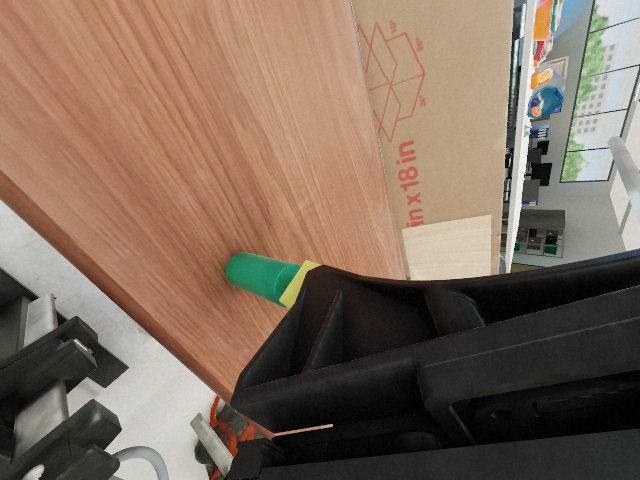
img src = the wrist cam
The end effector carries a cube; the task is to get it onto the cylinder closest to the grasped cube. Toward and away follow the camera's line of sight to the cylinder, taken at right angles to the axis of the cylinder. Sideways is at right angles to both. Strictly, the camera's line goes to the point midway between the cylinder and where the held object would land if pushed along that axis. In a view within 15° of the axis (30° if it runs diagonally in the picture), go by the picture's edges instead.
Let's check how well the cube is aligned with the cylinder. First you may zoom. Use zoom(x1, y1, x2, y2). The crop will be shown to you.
zoom(260, 250, 360, 350)
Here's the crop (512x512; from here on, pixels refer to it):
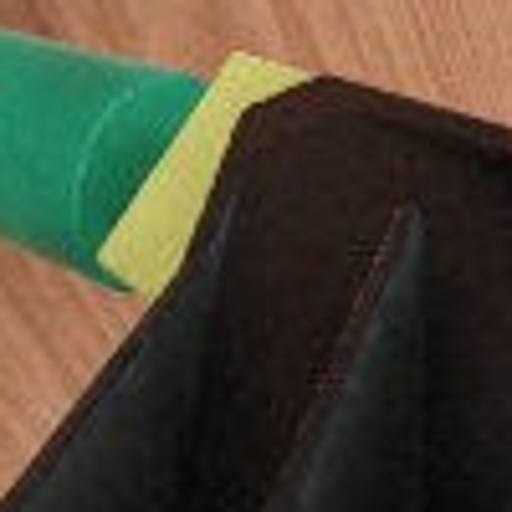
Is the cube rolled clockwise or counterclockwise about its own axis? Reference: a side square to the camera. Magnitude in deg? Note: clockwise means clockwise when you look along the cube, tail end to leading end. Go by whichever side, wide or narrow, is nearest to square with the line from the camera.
6 degrees clockwise
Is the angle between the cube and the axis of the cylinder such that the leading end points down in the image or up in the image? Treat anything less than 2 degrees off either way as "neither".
up
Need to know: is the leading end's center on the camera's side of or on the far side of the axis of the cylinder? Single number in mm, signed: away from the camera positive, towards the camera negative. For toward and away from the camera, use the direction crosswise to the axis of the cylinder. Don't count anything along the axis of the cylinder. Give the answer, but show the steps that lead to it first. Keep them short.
Leading end at (243, 206), cylinder at (165, 183)
Gap along the axis ≈ 11.5 mm
Pushed straight on, it lands at (180, 185)
Its miss has a component of 14.9 px away from the camera
Scale that way ≈ 5.29 px/mm
Offset = 14.9 / 5.29 = 2.8 mm
Final answer: 2.8
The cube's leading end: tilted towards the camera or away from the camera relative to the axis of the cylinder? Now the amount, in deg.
15 degrees away
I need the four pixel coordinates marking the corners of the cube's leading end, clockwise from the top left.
(233, 45), (375, 162), (252, 361), (90, 257)
